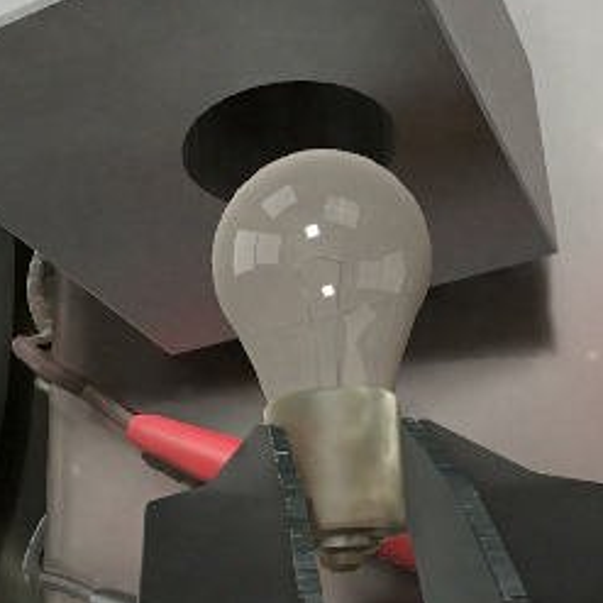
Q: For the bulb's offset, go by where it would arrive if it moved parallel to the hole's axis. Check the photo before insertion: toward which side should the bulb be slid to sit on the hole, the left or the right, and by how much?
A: The left, 2.8 mm
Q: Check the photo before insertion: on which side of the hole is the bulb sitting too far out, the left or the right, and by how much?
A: The right, 2.8 mm
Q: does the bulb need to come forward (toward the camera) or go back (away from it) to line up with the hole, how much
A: back, 2.1 mm
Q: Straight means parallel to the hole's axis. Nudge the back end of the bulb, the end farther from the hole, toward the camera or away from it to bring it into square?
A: Toward the camera
